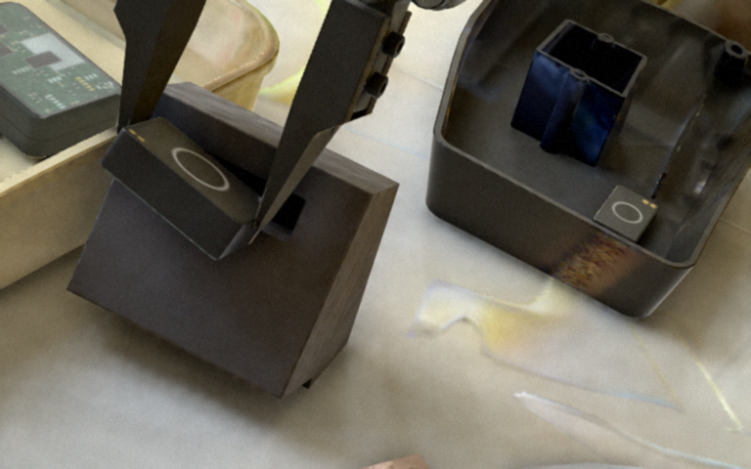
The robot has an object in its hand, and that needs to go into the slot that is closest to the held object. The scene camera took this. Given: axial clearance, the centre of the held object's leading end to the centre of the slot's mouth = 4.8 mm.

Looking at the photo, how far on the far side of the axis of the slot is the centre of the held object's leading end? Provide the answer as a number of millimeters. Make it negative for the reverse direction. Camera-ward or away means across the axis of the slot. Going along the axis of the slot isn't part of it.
3
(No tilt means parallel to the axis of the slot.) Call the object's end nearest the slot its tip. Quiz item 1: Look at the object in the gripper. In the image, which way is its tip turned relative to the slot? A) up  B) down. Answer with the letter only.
A
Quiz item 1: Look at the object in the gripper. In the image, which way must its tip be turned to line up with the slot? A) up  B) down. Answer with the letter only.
B
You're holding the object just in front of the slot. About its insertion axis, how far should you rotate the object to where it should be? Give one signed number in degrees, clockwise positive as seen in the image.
-13°
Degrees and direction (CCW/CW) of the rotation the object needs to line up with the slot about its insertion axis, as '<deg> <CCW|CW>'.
13 CCW
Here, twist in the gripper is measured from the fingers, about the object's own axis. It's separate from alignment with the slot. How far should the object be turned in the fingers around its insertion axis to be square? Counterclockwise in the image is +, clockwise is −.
13°
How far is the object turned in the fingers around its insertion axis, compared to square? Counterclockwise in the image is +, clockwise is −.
-13°
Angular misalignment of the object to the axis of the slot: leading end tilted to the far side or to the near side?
near side
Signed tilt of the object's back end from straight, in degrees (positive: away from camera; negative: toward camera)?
+4°
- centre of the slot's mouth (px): [229, 188]
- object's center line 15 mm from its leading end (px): [183, 188]
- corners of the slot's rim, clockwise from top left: [173, 134], [306, 199], [287, 243], [154, 177]
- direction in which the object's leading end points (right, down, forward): [0.28, -0.17, 0.94]
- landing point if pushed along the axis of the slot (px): [213, 177]
